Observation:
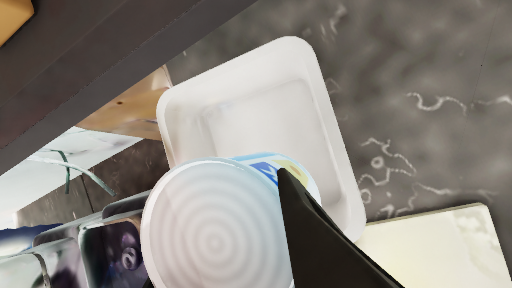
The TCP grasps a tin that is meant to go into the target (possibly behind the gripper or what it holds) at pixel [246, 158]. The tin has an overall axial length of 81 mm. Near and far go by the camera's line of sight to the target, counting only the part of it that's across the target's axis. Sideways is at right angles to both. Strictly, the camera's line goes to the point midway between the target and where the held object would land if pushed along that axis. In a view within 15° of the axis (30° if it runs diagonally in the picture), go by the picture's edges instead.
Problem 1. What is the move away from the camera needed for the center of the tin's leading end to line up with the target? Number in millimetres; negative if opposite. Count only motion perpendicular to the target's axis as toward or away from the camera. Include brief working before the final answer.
Leading end at (267, 203), target at (246, 158)
Gap along the axis ≈ 37.8 mm
Pushed straight in, it lands at (281, 192)
Its miss has a component of 17.9 px towards the camera
Scale that way ≈ 1.09 px/mm
Offset = 17.9 / 1.09 = 16.4 mm
=> 16.4
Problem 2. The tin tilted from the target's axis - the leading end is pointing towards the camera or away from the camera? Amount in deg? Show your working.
Leading end at (267, 203)
50 mm back along its center line: (239, 224)
If it were straight, that would be at (238, 227)
The difference has a component of 2.1 px towards the camera
At about 1.69 px/mm, that's 2.1 / 1.69 = 1.2 mm
Its back end leans asin(1.2 / 50) = 1° that way, so its leading end points away from the camera
=> 1° away
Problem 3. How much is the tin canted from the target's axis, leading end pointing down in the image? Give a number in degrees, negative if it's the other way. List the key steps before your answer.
Leading end at (267, 203)
50 mm back along its center line: (239, 224)
If it were straight, that would be at (238, 227)
The difference has a component of 1.9 px up in the image
At about 1.96 px/mm, that's 1.9 / 1.96 = 1.0 mm
Its back end leans asin(1.0 / 50) = 1° that way, so its leading end points down in the image
=> 1
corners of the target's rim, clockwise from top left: (159, 102), (298, 40), (359, 232), (202, 259)
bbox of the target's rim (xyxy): [159, 40, 359, 259]
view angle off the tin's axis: 21°
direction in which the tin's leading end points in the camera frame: [0.33, 0.00, 0.94]
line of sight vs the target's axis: 23°
